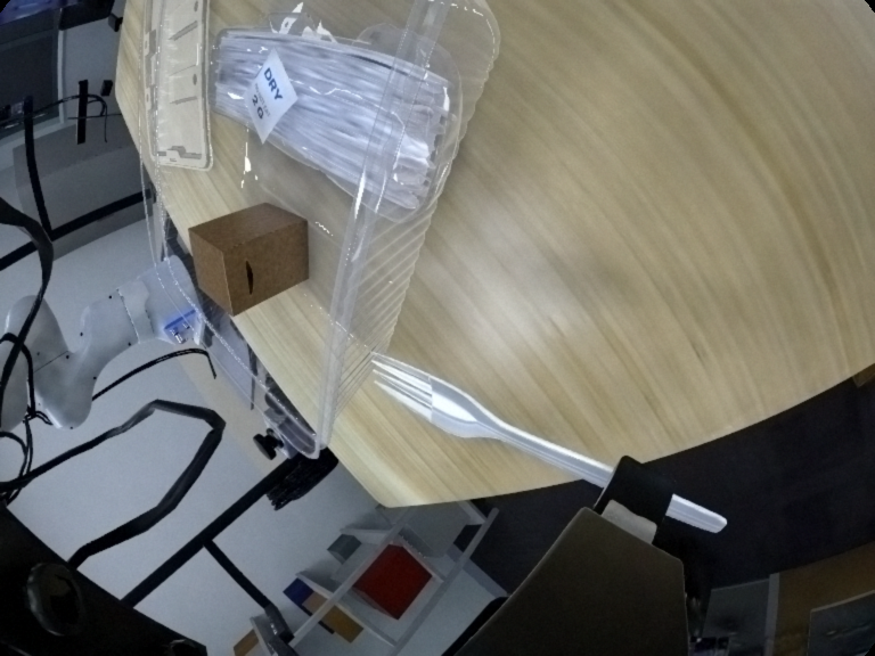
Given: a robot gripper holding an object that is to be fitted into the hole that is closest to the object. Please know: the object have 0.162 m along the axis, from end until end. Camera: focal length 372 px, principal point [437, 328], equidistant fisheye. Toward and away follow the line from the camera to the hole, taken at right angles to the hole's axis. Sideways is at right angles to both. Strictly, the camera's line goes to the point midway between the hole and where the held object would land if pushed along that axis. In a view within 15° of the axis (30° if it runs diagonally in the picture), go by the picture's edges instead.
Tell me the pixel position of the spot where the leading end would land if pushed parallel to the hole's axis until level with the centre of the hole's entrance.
[232, 272]
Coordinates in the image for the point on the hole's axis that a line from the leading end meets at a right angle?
[388, 366]
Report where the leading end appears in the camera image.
[372, 365]
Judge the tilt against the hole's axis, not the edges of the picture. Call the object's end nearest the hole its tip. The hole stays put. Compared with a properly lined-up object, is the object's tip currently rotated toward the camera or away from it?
The tip is rotated 11° away from the camera.
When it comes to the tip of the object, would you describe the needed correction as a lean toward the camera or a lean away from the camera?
Toward
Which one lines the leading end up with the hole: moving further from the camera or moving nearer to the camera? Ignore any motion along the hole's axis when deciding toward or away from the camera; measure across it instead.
further
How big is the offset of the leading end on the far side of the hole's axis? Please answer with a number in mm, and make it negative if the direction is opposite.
-16.1
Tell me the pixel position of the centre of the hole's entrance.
[250, 277]
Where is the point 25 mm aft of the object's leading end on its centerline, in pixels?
[412, 387]
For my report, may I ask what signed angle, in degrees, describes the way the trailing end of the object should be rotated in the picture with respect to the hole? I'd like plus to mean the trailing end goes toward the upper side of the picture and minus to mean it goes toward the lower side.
-3°
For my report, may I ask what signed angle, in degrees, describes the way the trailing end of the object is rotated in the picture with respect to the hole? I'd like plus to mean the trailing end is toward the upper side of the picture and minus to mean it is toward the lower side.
+3°
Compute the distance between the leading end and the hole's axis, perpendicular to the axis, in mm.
16.6 mm
